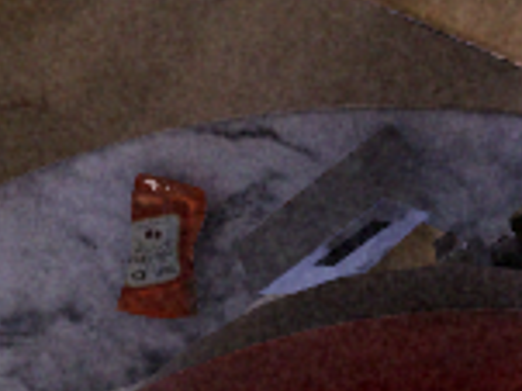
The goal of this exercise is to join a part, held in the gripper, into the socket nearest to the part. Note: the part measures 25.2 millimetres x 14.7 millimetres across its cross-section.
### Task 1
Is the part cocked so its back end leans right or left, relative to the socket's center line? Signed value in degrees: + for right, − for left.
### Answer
-1.5
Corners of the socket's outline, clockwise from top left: (311, 265), (374, 218), (392, 222), (333, 266)

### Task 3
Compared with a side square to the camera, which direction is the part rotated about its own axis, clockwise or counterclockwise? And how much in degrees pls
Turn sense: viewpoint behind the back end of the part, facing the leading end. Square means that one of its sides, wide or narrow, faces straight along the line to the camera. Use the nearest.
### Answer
Counterclockwise, 21.6 degrees

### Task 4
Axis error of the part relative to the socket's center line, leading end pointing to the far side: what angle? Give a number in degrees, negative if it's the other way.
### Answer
+17.5

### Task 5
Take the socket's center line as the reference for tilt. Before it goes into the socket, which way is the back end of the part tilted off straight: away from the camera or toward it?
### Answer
The back end is tilted 17.5° toward the camera.

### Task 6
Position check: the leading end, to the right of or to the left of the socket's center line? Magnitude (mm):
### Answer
Right, 13 mm

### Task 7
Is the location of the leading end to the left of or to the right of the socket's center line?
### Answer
Right
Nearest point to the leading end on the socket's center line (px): (369, 273)
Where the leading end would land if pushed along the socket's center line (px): (388, 223)
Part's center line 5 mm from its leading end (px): (412, 264)
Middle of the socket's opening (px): (353, 243)
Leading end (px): (405, 252)
